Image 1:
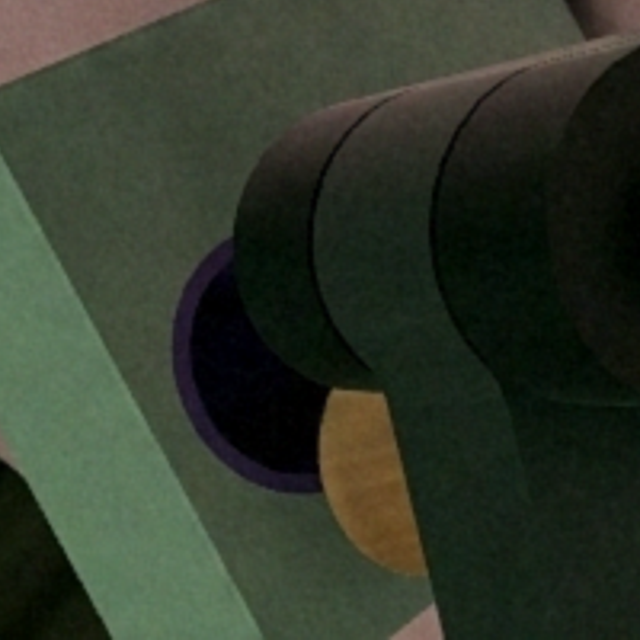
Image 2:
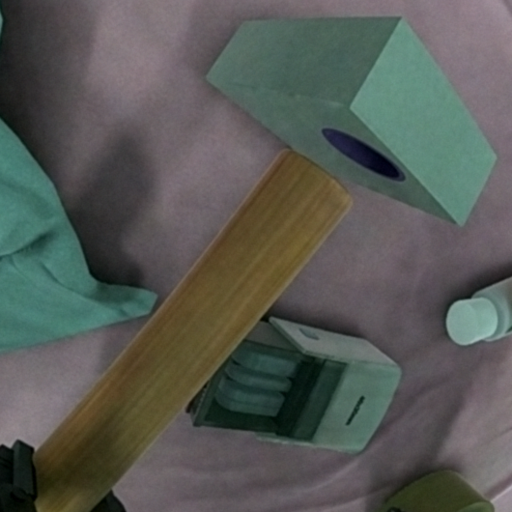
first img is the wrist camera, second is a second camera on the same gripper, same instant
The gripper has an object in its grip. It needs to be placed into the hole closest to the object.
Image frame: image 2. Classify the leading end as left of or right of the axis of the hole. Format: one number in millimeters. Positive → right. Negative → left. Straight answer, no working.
-8.9
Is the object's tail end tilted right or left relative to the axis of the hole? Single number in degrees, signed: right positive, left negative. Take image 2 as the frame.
-6
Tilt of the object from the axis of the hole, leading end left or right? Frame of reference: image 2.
right
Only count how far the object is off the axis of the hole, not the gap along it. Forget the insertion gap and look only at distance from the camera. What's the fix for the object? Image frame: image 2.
Move it away from the camera.
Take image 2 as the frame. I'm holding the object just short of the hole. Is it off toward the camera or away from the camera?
It's off toward the camera.
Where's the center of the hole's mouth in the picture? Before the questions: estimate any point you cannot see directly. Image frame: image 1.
(297, 355)
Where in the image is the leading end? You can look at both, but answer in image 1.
(407, 455)
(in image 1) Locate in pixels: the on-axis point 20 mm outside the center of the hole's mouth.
(390, 316)
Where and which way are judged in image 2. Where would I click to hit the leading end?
(320, 173)
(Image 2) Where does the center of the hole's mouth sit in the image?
(363, 155)
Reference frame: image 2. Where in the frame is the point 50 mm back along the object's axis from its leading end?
(218, 302)
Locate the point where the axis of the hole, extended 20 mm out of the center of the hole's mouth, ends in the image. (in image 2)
(332, 206)
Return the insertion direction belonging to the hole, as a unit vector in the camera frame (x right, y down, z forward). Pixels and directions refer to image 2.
[0.54, -0.84, 0.09]
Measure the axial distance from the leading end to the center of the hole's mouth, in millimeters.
14.7 mm
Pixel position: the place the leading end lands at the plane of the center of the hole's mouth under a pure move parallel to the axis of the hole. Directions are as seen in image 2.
(344, 133)
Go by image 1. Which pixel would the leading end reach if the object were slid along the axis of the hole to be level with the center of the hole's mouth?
(338, 479)
